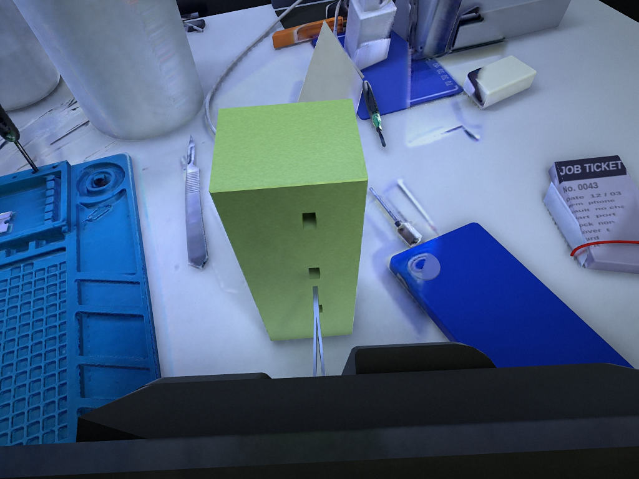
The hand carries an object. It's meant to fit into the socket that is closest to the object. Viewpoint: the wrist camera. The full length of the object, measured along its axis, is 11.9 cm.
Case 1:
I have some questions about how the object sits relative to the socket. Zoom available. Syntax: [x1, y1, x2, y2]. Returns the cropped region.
[220, 260, 370, 410]
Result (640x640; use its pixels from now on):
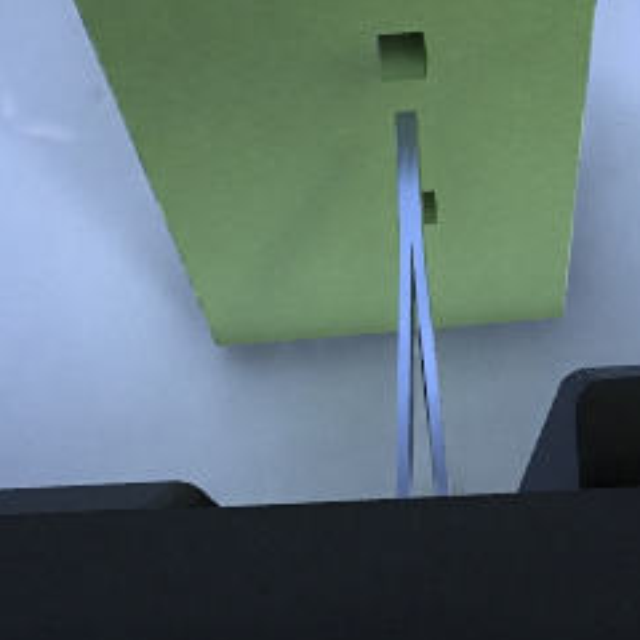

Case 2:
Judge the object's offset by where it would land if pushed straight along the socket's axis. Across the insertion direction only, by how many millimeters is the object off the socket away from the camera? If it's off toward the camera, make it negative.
-1.8 mm

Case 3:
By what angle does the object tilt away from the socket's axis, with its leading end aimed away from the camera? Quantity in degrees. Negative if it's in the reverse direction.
+8

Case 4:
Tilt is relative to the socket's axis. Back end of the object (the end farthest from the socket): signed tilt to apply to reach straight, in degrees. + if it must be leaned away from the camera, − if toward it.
8°
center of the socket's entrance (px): (401, 57)
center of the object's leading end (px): (406, 119)
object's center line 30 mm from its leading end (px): (420, 406)
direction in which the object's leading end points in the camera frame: [-0.05, -0.74, 0.67]
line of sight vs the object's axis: 55°
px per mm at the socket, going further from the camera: 4.8
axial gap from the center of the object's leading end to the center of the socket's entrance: 8.0 mm
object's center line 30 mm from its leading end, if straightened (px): (429, 423)
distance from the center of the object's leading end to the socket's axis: 1.8 mm
